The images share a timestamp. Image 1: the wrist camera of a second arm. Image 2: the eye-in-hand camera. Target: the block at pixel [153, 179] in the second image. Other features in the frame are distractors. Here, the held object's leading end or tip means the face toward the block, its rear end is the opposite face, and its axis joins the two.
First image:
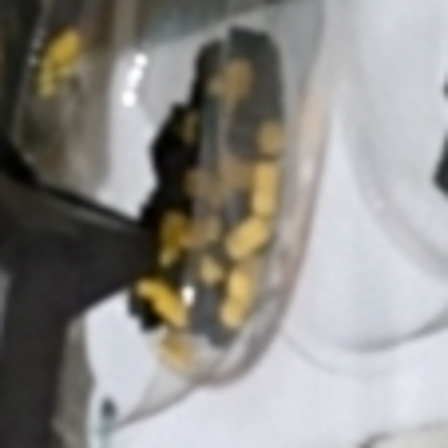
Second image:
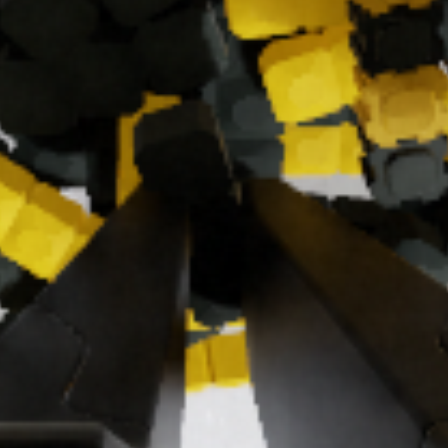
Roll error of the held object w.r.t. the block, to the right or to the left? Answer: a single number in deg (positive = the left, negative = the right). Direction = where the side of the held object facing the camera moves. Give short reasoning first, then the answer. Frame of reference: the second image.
Across its leading end, its midline runs from [162, 210] to [239, 188]
Matched to the block, that would run from [160, 198] to [240, 200]
So it's rolled about 20° to the left
Answer: 20
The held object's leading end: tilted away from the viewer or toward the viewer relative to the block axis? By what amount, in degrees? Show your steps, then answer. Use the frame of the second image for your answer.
Leading end at [200, 199]
10 mm back along its center line: [208, 254]
If it were straight, that would be at [209, 252]
The difference has a component of 1.7 px away from the viewer
At about 8.61 px/mm, that's 1.7 / 8.61 = 0.2 mm
Its rear end leans asin(0.2 / 10) = 1° that way, so its leading end points toward the viewer
Answer: Toward, 1°
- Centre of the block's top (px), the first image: [163, 238]
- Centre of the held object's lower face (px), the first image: [157, 242]
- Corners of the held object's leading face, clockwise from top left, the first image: [154, 203], [164, 204], [160, 282], [150, 280]
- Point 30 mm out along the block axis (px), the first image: [89, 234]
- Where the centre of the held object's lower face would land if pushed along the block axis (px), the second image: [197, 175]
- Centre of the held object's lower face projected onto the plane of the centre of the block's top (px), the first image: [169, 243]
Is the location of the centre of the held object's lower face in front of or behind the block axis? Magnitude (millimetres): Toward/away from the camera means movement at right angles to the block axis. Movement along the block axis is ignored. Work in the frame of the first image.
In front, 4.7 mm
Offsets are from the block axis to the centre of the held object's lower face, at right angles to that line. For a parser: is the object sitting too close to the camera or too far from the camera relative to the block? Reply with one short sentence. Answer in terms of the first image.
It is too close to the camera.
